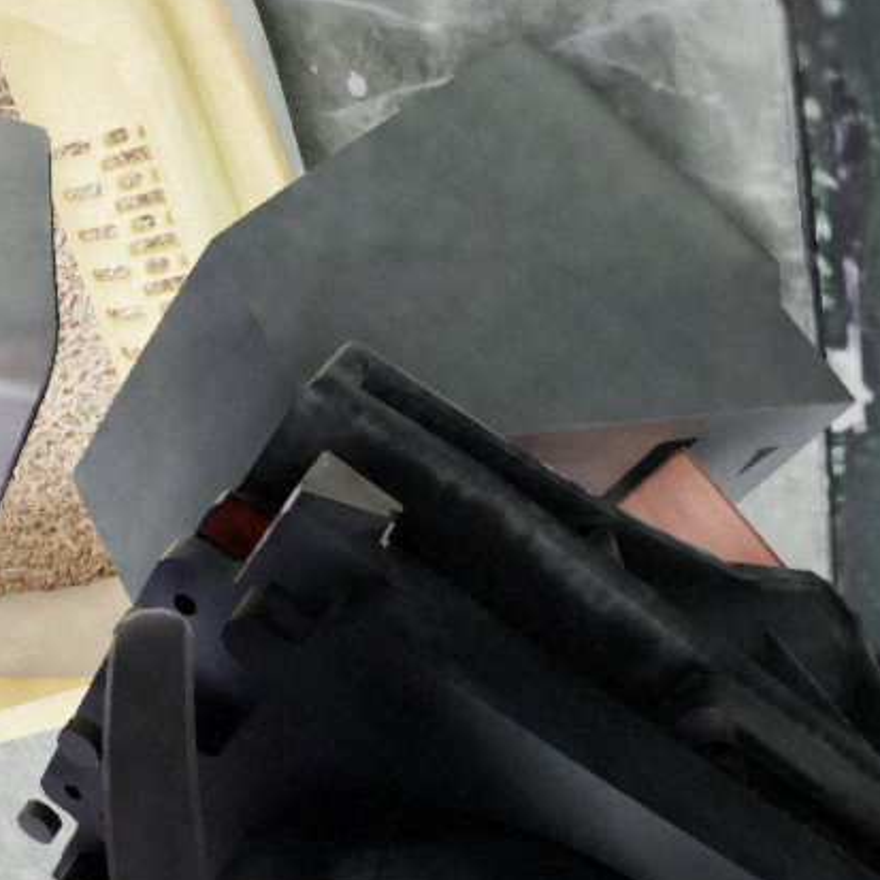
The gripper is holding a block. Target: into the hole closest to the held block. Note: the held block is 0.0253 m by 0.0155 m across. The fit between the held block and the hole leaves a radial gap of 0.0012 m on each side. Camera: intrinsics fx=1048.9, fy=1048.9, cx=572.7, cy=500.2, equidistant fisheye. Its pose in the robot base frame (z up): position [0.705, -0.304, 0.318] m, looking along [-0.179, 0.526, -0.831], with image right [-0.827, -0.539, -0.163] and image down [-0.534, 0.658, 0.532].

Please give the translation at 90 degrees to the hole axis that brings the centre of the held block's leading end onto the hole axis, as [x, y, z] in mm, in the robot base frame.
[0.1, -0.2, 0.2]
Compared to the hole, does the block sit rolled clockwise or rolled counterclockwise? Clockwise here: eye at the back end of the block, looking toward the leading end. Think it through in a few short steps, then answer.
Across its leading end, its midline runs from [592, 531] to [687, 450]
Matched to the hole, that would run from [601, 530] to [680, 450]
So it's rolled about 23° clockwise
Answer: clockwise
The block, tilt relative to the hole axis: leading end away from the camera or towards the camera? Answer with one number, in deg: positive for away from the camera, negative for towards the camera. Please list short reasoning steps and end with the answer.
If it were straight, the block would be seen about 77° from end-on
It's seen about 79° from end-on
Its back end leans 79 - 77 = 2° away from the camera, so its leading end points towards the camera
Answer: -2
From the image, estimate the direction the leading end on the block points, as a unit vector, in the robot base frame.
[0.87, -0.05, -0.48]
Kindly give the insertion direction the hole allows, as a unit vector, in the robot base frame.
[0.84, -0.10, -0.54]
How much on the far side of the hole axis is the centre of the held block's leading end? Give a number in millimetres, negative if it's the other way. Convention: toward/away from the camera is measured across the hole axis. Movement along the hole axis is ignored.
0.3
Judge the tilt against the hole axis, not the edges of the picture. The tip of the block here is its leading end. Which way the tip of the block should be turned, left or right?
It should be turned to the right.
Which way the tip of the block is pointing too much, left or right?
It points too much to the left.
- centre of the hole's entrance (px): [634, 482]
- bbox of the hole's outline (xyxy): [566, 437, 701, 528]
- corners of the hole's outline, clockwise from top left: [566, 528], [659, 442], [701, 437], [611, 517]
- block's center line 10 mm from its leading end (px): [671, 528]
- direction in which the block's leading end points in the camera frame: [-0.62, -0.75, 0.22]
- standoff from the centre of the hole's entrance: 2.2 mm
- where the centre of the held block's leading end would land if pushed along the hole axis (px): [634, 482]
